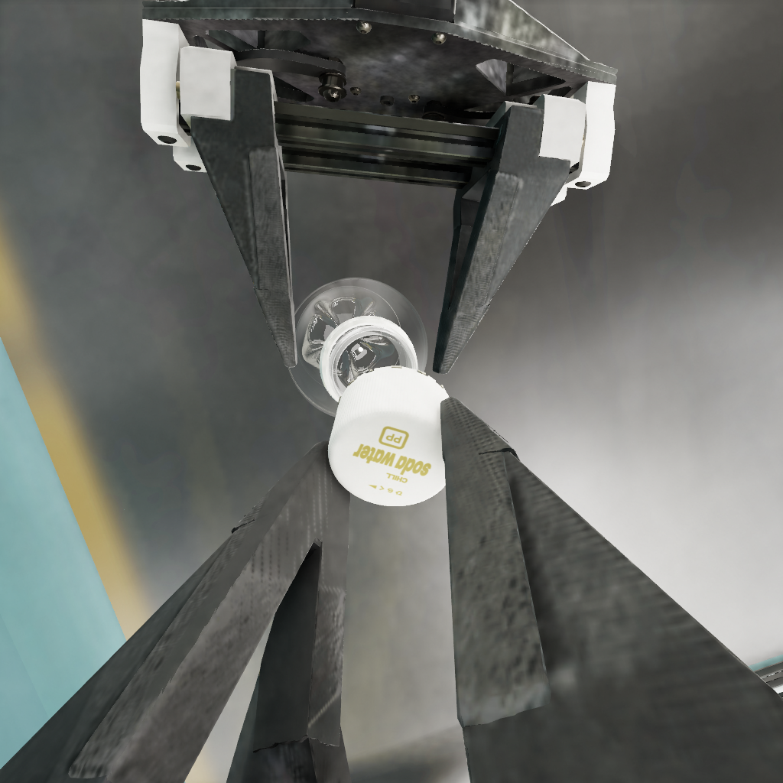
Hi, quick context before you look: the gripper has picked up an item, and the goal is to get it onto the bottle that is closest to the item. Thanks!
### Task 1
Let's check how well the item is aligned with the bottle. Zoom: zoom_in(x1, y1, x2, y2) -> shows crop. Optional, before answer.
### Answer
zoom_in(230, 280, 500, 550)
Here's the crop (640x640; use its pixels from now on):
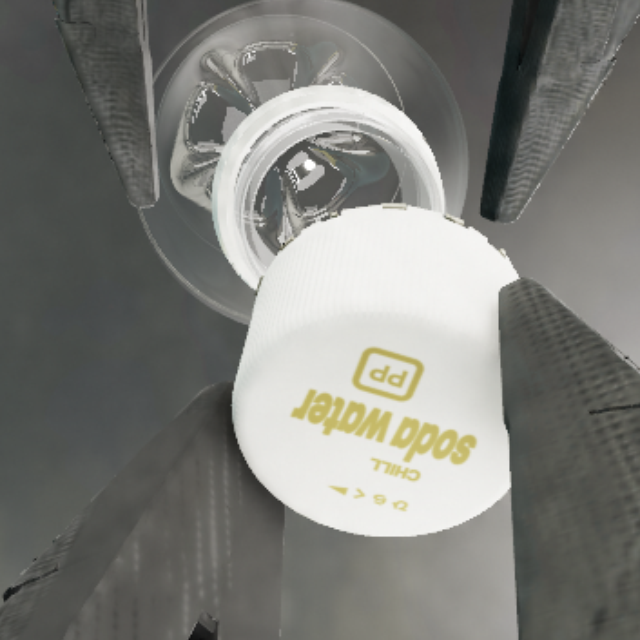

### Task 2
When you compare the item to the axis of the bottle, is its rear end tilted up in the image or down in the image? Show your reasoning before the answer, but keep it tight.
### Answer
Leading end at (392, 322)
10 mm back along its center line: (387, 380)
If it were straight, that would be at (406, 343)
The difference has a component of 38.3 px down in the image
At about 9.55 px/mm, that's 38.3 / 9.55 = 4.0 mm
Its rear end leans asin(4.0 / 10) = 24° that way, so its leading end points up in the image
=> down

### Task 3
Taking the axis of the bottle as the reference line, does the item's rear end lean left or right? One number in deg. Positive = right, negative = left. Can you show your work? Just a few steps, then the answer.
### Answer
Leading end at (392, 322)
10 mm back along its center line: (387, 380)
If it were straight, that would be at (406, 343)
The difference has a component of 18.0 px left
At about 9.73 px/mm, that's 18.0 / 9.73 = 1.8 mm
Its rear end leans asin(1.8 / 10) = 10° that way, so its leading end points right
=> -10

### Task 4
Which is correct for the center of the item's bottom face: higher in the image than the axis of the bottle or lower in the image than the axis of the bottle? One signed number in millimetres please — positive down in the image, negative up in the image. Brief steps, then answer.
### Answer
Leading end at (392, 322), bottle at (343, 221)
Gap along the axis ≈ 13.6 mm
Pushed straight on, it lands at (377, 299)
Its miss has a component of 78.5 px down in the image
Scale that way ≈ 8.18 px/mm
Offset = 78.5 / 8.18 = 9.6 mm
=> 9.6

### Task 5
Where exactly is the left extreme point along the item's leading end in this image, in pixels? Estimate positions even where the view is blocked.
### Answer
(253, 311)

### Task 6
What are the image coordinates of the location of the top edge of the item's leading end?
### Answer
(389, 201)

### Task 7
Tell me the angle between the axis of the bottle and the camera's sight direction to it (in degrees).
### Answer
9

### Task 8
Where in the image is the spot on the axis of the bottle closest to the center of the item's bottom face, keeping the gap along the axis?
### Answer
(355, 237)

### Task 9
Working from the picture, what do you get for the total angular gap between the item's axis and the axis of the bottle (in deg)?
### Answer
26
